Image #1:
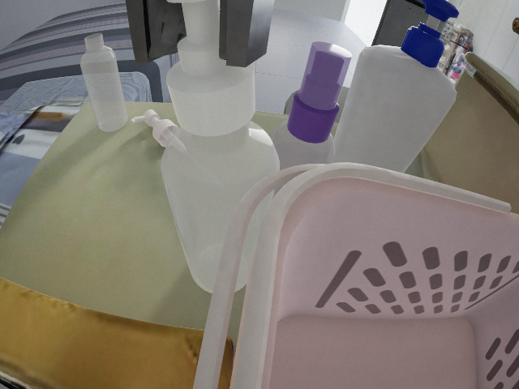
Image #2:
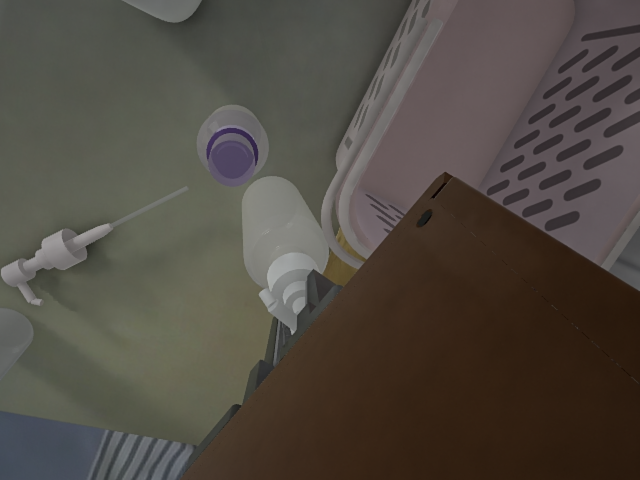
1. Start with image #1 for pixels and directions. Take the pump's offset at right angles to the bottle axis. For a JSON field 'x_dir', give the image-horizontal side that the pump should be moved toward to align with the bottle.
right

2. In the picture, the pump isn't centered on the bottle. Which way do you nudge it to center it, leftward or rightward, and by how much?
Rightward, 2 mm

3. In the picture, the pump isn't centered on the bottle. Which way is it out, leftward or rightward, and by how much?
Leftward, 2 mm

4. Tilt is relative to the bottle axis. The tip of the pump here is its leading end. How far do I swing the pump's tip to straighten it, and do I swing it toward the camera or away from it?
3°, toward the camera

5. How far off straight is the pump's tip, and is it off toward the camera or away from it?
3°, away from the camera

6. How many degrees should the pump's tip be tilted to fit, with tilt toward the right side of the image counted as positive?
-6°

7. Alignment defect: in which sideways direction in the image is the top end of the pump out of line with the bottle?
Left

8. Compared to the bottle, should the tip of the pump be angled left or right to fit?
Left.
